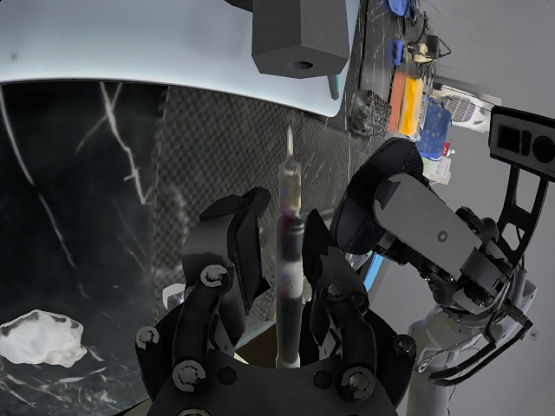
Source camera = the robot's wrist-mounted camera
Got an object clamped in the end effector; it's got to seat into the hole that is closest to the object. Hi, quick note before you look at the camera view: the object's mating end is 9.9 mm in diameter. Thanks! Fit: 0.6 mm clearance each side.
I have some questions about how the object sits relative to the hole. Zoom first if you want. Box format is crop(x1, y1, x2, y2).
crop(180, 10, 350, 180)
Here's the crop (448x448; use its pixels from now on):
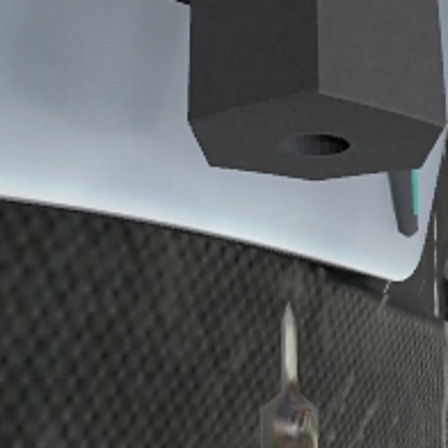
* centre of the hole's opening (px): x=316, y=145
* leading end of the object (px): x=288, y=301
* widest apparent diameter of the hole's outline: 67 px
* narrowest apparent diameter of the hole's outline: 21 px
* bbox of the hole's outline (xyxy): [283, 134, 350, 155]
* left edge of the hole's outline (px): x=283, y=145
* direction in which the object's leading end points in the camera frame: [-0.01, -0.98, -0.19]
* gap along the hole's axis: 0.027 m
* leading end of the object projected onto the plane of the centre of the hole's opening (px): x=288, y=154
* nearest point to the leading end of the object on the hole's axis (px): x=317, y=298
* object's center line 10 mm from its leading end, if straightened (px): x=288, y=358
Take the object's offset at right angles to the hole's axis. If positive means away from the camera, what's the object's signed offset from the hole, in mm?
+5 mm
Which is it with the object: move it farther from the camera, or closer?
Move it closer to the camera, 5 mm.
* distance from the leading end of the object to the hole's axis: 0.007 m
